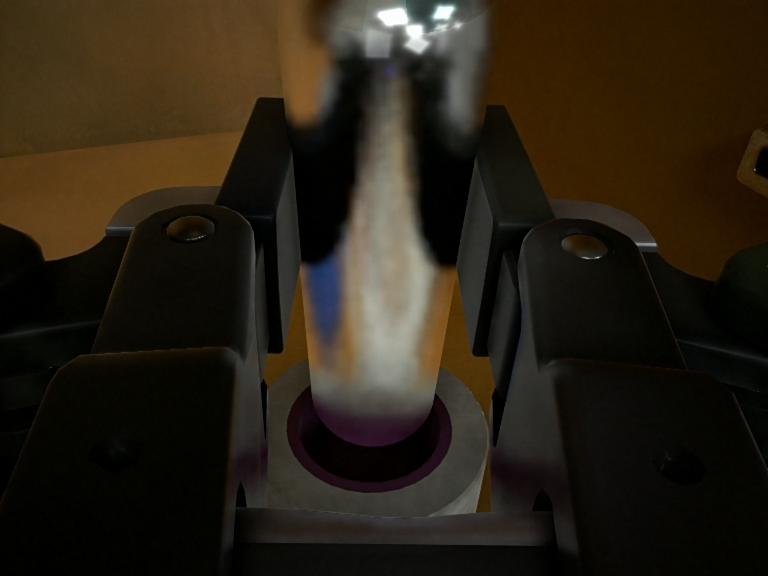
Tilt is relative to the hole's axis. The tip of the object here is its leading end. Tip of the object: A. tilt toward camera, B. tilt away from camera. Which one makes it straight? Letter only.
A
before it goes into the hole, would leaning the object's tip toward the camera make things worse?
no
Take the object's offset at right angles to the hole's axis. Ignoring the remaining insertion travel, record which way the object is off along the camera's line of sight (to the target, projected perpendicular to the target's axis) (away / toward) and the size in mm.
Away, 5 mm
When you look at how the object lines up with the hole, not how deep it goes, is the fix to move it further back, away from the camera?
No
